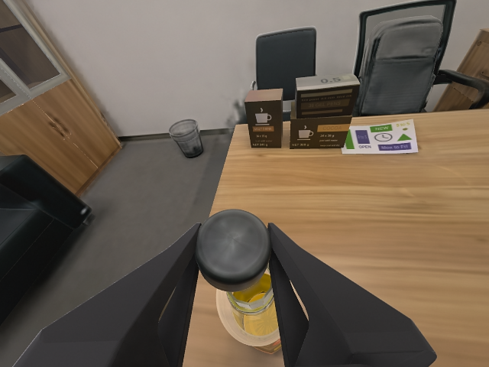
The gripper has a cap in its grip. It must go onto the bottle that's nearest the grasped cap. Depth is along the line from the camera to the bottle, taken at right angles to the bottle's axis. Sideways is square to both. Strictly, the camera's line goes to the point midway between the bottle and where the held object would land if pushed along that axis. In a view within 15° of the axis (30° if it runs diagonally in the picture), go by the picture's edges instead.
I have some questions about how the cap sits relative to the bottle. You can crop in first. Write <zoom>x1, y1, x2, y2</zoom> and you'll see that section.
<zoom>150, 190, 300, 340</zoom>
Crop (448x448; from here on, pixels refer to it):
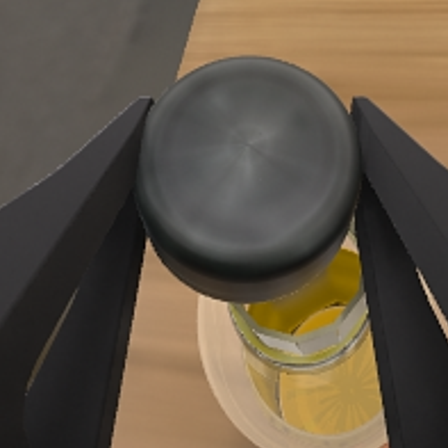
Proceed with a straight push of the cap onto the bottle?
No. Tilt the cap's rear end 9° left and 5° to the far side, pivoting on its bottom. Move the cap 3 mm right and 4 mm to the near side. Then slide it straight on.
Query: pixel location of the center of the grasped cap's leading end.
(249, 186)
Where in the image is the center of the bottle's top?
(294, 255)
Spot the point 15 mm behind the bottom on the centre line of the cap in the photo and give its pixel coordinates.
(248, 152)
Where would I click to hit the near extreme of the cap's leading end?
(293, 293)
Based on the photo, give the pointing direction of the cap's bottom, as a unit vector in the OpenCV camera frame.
[-0.03, 0.67, 0.74]
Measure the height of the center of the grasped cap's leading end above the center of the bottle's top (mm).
35 mm
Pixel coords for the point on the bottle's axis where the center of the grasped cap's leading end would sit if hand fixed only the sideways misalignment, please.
(270, 197)
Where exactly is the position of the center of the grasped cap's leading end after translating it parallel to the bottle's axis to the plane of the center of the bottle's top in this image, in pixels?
(276, 245)
